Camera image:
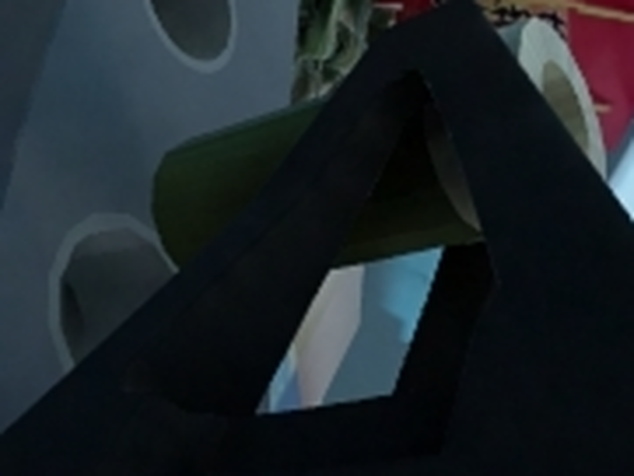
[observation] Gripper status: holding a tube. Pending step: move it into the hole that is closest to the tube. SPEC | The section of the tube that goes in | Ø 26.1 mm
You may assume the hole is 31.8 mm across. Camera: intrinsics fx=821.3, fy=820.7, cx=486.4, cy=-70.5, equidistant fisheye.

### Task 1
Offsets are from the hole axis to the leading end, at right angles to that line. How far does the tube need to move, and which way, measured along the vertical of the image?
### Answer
14.9 mm toward the bottom
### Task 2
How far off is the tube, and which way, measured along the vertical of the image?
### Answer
14.9 mm toward the top
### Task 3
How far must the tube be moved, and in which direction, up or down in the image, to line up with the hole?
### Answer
14.9 mm down
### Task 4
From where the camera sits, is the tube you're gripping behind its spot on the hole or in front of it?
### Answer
Behind
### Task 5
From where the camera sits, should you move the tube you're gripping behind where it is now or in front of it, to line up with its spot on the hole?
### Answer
In front
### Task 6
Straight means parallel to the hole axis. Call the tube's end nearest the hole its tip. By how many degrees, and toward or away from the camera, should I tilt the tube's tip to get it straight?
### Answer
8 degrees, toward the camera.
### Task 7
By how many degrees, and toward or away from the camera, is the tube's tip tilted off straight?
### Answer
8 degrees, away from the camera.
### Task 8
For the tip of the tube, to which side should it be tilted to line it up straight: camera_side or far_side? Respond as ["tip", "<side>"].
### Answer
["tip", "camera_side"]
